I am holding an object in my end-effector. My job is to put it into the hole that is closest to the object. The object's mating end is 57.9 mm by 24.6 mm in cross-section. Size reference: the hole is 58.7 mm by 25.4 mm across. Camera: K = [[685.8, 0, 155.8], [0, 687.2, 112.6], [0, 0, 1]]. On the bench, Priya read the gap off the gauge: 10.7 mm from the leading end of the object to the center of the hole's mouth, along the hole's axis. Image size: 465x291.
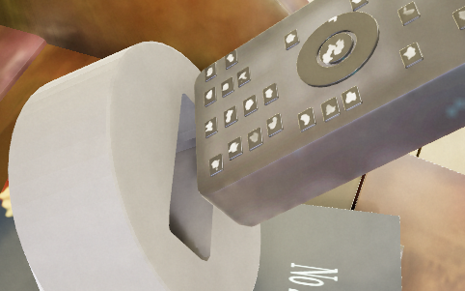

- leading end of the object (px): (214, 150)
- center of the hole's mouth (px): (195, 174)
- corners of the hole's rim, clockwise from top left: (182, 90), (217, 130), (209, 266), (167, 228)
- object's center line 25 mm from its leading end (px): (276, 116)
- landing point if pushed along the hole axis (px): (188, 159)
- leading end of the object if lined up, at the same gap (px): (222, 165)
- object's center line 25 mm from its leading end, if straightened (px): (282, 128)
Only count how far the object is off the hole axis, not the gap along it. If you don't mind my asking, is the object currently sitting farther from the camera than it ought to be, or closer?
closer
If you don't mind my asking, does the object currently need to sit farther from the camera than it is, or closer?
farther
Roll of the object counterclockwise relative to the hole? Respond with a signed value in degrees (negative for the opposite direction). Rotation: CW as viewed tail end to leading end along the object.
0
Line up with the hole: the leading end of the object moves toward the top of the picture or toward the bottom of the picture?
down
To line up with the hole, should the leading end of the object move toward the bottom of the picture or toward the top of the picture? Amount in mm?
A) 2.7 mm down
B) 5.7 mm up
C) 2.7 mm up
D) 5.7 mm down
D
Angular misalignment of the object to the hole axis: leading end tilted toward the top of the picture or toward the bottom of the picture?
down
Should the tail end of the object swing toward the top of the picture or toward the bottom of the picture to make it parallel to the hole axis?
down
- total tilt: 10°
